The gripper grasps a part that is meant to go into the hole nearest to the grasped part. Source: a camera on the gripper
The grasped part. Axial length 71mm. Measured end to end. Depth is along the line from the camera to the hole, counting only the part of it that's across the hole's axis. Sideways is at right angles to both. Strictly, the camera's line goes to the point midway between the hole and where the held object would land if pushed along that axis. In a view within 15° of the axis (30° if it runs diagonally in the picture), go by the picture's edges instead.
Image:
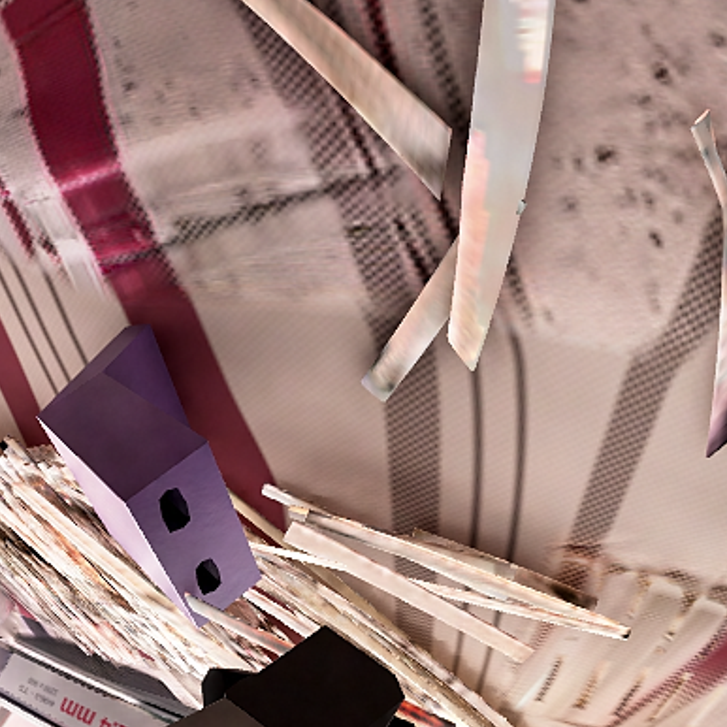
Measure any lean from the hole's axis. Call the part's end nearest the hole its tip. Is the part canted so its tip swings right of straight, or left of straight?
Left

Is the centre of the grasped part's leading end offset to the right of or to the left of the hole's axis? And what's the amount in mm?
7 mm left

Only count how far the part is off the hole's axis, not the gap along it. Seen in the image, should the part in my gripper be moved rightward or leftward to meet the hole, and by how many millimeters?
Rightward, 7 mm

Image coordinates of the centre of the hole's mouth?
(208, 576)

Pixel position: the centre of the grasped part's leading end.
(190, 601)

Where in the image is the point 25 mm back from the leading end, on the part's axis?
(265, 640)

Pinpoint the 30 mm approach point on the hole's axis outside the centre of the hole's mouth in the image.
(286, 651)

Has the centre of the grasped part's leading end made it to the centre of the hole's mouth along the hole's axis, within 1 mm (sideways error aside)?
Yes

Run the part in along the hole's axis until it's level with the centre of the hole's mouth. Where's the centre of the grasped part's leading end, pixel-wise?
(188, 599)

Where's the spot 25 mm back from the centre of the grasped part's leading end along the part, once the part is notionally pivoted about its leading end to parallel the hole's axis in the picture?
(251, 665)
